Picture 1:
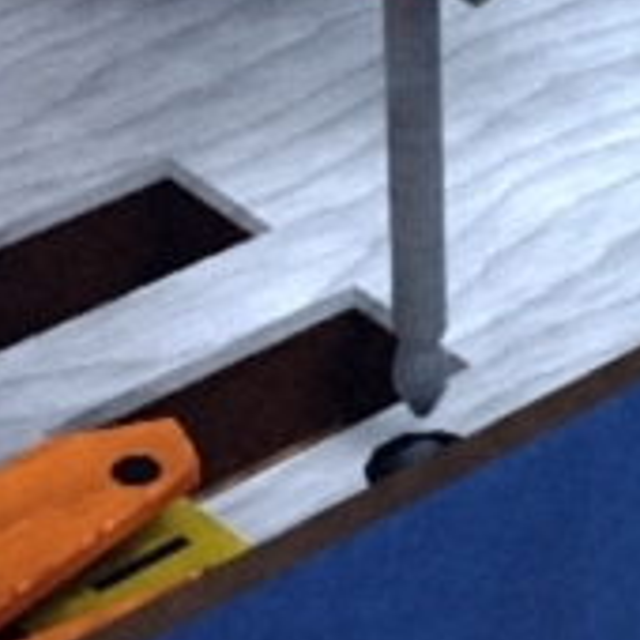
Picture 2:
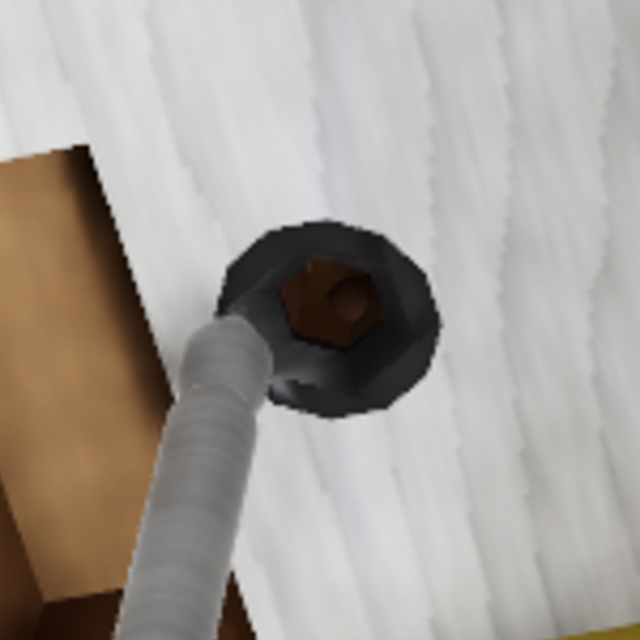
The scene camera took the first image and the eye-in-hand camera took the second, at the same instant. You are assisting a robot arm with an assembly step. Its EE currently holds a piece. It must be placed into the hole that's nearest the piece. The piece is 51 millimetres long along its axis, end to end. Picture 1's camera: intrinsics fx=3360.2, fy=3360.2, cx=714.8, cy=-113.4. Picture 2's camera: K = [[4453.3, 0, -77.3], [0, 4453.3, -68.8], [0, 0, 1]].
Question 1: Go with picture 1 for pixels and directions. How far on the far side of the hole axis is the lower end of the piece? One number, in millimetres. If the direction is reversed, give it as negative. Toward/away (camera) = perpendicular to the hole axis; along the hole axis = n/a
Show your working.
Picture 1: leading end at [422, 412], hole at [433, 473]
Picture 2: leading end at [234, 327], hole at [327, 320]
Let g be the gap along the axis, d the offset away from picture 1's camera, and s the offset to the right in picture 1
s ≈ -1.0 mm
In picture 1 it looks 4.4 mm out along the axis: 0.79 g + 0.61 d = 4.4
In picture 2 it looks -3.9 mm across the axis (right is positive): -0.96 d + 0.26 s = -3.9
Solving: g = 2.6 mm, d = 3.8 mm
Final answer: 3.8

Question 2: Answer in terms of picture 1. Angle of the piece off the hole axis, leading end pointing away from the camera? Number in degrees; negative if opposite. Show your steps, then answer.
Leading end at [422, 412]
30 mm back along its center line: [413, 70]
If it were straight, that would be at [438, 63]
The difference has a component of 8.0 px closer to the camera
At about 7.45 px/mm, that's 8.0 / 7.45 = 1.1 mm
Its rear end leans asin(1.1 / 30) = 2° that way, so its leading end points farther from the camera
Final answer: 2

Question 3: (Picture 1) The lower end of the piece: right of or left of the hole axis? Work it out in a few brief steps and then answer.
Leading end at [422, 412], hole at [433, 473]
Gap along the axis ≈ 2.6 mm
Pushed straight in, it lands at [420, 440]
Its miss has a component of 14.0 px left
Scale that way ≈ 13.63 px/mm
Offset = 14.0 / 13.63 = 1.0 mm
Final answer: Left

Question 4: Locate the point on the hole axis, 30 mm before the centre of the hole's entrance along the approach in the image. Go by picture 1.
[450, 124]

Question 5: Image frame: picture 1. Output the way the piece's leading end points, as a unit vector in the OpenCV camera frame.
[-0.02, 0.87, 0.50]

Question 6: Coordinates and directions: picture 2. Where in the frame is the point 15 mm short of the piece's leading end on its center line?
[190, 521]

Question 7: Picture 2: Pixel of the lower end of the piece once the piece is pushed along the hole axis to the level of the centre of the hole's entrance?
[242, 299]

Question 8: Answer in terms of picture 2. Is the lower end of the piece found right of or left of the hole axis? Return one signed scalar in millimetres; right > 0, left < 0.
-3.9

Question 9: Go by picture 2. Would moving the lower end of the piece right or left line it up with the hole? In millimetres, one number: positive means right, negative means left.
3.9
